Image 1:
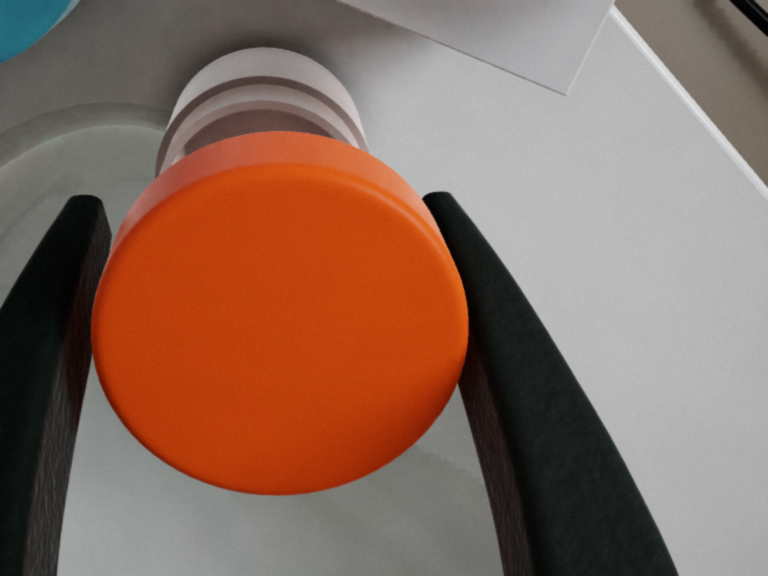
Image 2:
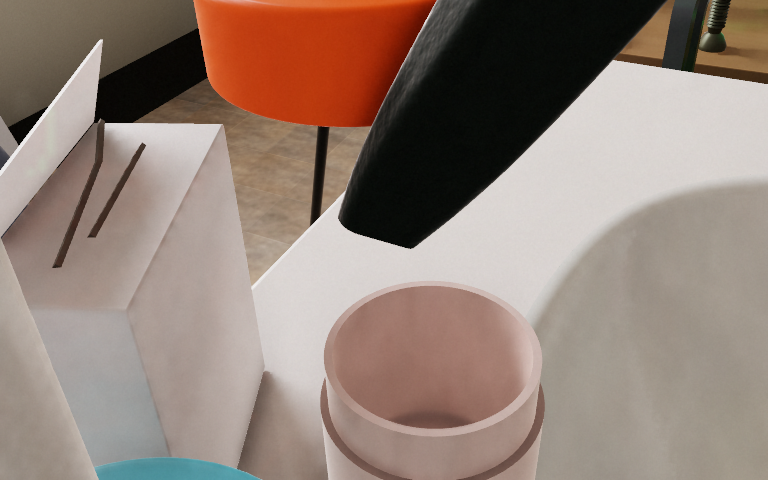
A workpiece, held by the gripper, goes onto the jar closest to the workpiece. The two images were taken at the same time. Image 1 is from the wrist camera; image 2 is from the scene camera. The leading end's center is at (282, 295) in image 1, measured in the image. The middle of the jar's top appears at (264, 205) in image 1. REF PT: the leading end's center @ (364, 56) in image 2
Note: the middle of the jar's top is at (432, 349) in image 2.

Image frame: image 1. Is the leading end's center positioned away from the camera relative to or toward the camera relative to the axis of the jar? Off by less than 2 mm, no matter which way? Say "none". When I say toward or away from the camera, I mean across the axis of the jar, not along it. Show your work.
Image 1: leading end at (282, 295), jar at (264, 205)
Image 2: leading end at (364, 56), jar at (432, 349)
Let g be the gap along the axis, d the offset away from image 1's camera, and s the offset to the right in image 1
s ≈ 3.7 mm
In image 1 it looks 14.4 mm out along the axis: 0.36 g + 0.93 d - 0.02 s = 14.4
In image 2 it looks 51.2 mm out along the axis: 0.71 g + 0.22 d + 0.67 s = 51.2
Solving: g = 72.5 mm, d = -12.5 mm
So: Toward
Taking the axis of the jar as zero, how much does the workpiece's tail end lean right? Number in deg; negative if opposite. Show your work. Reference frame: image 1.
Leading end at (282, 295)
10 mm back along its center line: (283, 324)
If it were straight, that would be at (282, 324)
The difference has a component of 1.2 px right
At about 6.6 px/mm, that's 1.2 / 6.6 = 0.2 mm
Its tail end leans asin(0.2 / 10) = 1° that way, so its leading end points left
So: 1
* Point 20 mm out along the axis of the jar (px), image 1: (263, 238)
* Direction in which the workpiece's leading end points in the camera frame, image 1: [-0.12, -0.43, 0.89]
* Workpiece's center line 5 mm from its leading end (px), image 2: (362, 29)
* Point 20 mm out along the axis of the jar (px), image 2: (432, 283)
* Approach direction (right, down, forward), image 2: [0.03, 0.80, 0.59]
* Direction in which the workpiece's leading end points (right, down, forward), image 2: [0.04, 0.81, 0.58]
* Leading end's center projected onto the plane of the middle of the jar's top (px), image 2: (377, 349)
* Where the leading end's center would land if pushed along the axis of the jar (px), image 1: (281, 157)
